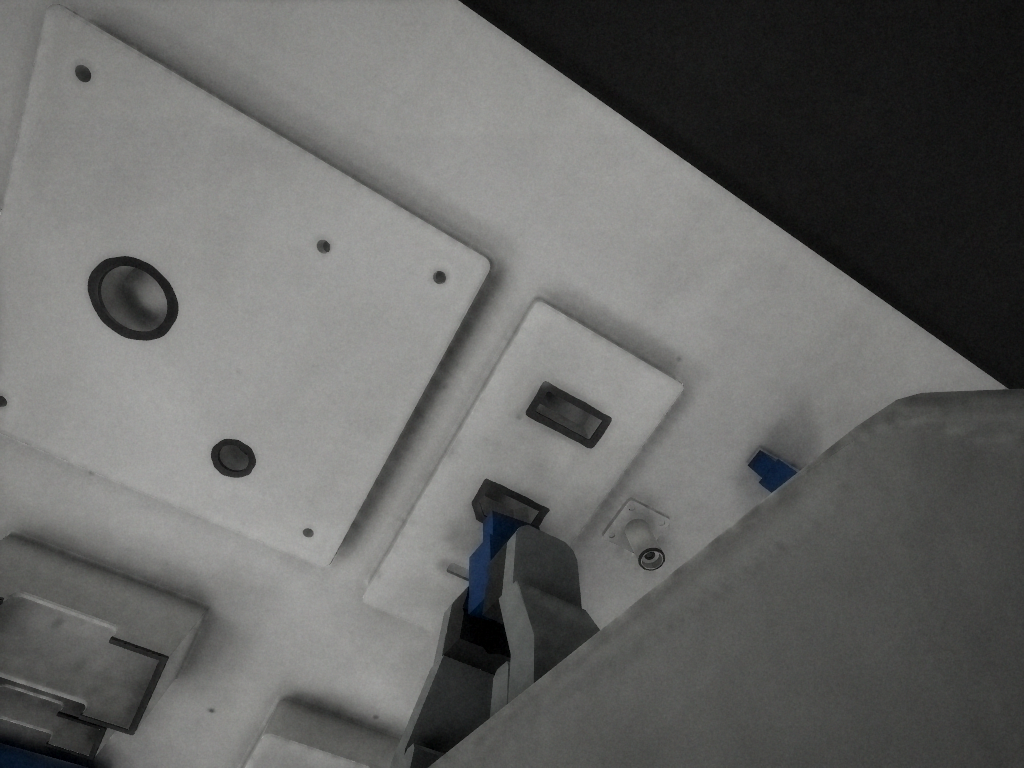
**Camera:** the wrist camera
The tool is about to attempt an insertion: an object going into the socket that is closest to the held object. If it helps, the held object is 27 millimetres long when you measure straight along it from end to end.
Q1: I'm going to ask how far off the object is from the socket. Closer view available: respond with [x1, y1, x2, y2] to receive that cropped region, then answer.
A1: [450, 440, 570, 560]
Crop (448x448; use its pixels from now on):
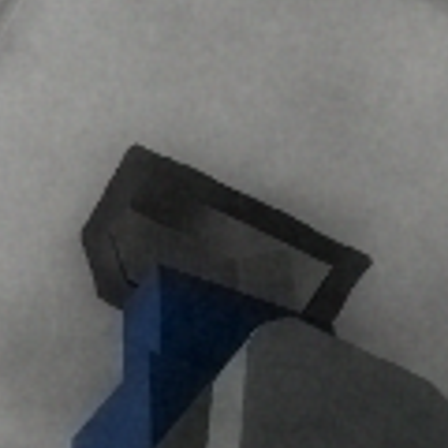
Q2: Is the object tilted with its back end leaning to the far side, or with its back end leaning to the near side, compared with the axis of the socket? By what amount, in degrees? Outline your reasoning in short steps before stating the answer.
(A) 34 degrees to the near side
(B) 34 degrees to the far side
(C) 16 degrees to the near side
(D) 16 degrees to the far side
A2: Leading end at [223, 321]
10 mm back along its center line: [230, 428]
If it were straight, that would be at [227, 402]
The difference has a component of 29.9 px to the far side
At about 10.83 px/mm, that's 29.9 / 10.83 = 2.8 mm
Its back end leans asin(2.8 / 10) = 16° that way, so its leading end points to the near side
Answer: D
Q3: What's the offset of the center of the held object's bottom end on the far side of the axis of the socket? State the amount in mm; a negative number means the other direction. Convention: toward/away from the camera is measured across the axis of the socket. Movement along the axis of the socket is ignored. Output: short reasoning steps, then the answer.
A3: Leading end at [223, 321], socket at [213, 267]
Gap along the axis ≈ 3.9 mm
Pushed straight in, it lands at [222, 294]
Its miss has a component of 27.4 px to the far side
Scale that way ≈ 10.16 px/mm
Offset = 27.4 / 10.16 = 2.7 mm
Answer: +2.7
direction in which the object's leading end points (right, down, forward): [-0.06, -0.55, 0.83]
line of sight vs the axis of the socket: 34 degrees
